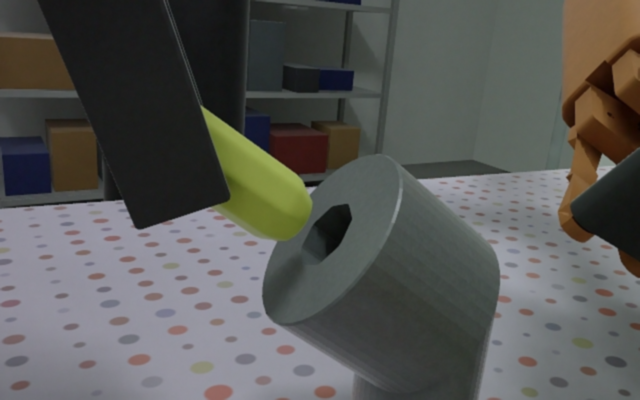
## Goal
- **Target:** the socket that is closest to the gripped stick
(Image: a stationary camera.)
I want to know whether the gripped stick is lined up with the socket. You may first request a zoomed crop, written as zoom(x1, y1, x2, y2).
zoom(200, 140, 390, 330)
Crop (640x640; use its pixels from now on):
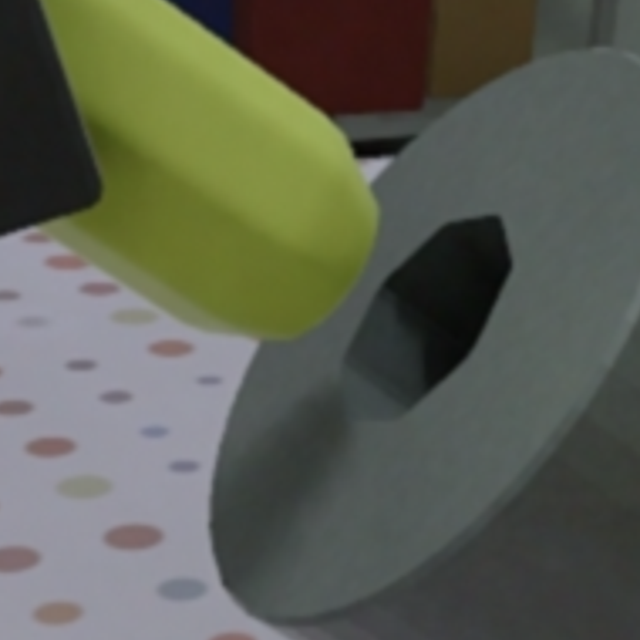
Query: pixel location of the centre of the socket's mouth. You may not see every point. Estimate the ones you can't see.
[423, 317]
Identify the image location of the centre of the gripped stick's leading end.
[333, 273]
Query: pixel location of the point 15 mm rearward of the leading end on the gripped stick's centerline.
[177, 167]
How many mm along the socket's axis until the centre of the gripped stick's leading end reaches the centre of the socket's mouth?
8 mm
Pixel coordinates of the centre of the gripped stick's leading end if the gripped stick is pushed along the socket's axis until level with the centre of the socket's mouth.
[407, 328]
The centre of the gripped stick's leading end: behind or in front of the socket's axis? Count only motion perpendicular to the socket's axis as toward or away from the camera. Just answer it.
Behind
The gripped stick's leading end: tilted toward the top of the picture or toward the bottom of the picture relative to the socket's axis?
Up
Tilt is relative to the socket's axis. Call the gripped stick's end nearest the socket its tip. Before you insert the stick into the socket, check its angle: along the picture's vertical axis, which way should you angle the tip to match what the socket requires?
Down
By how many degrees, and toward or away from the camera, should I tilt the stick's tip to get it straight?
4 degrees, away from the camera.
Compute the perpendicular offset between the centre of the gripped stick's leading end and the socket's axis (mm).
2 mm
